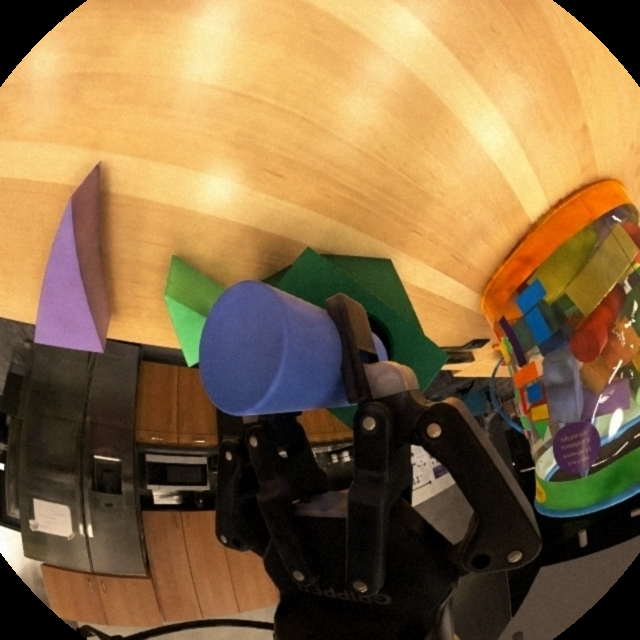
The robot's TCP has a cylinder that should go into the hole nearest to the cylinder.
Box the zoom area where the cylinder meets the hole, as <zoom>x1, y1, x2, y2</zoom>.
<zoom>170, 150, 550, 530</zoom>
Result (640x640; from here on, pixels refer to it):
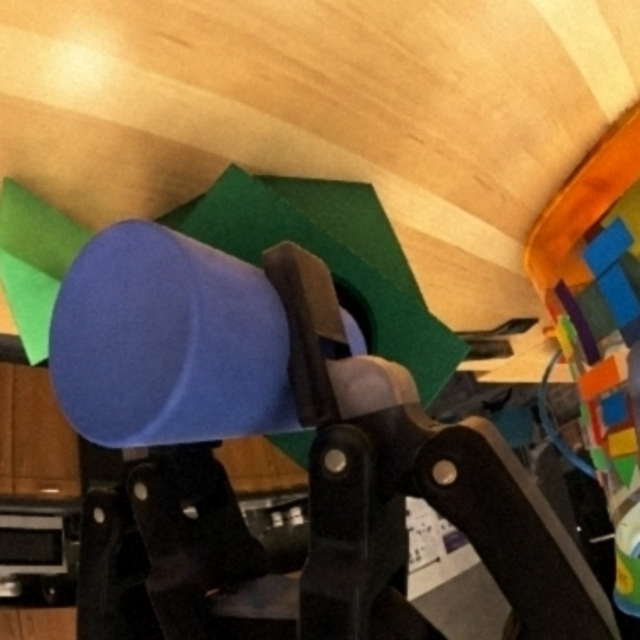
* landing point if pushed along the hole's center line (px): (306, 362)

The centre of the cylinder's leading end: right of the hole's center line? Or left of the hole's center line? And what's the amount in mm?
left, 1 mm

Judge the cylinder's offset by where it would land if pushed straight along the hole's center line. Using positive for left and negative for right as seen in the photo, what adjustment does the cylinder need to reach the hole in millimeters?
-1 mm
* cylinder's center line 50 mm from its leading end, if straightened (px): (303, 367)
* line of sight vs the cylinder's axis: 26°
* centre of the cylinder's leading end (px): (306, 362)

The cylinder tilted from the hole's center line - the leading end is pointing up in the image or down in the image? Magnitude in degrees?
down, 6°
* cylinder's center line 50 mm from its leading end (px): (200, 342)
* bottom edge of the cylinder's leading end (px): (303, 429)

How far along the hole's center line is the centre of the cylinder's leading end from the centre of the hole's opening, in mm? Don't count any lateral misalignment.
Unclear from nearly end-on: probably 3 to 19 mm. A side view would settle it.
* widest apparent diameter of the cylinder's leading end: 132 px
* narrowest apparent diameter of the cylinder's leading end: 117 px

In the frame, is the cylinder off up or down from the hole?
down

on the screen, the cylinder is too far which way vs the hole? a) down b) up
a
